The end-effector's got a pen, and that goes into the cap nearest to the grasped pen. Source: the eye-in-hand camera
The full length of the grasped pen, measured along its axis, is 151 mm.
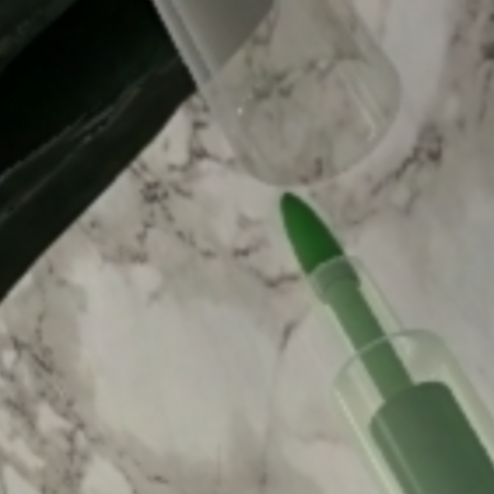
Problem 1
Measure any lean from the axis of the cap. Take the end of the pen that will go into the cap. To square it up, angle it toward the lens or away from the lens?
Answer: Away from the lens
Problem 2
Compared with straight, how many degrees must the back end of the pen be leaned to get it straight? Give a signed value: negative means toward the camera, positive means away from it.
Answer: -5.7°
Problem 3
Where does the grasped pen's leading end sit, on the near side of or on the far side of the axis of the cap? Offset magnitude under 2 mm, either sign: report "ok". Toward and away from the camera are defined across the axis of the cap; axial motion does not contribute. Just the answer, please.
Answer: far side
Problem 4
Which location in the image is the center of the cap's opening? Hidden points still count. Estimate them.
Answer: (319, 119)
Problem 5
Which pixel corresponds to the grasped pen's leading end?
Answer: (284, 193)
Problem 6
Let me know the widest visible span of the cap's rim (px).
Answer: 149 px
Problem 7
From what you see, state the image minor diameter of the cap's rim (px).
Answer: 99 px
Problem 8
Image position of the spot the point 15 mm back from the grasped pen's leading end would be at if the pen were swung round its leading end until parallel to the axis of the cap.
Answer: (394, 384)
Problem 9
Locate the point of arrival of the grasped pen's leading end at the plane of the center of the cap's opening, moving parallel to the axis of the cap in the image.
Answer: (280, 185)
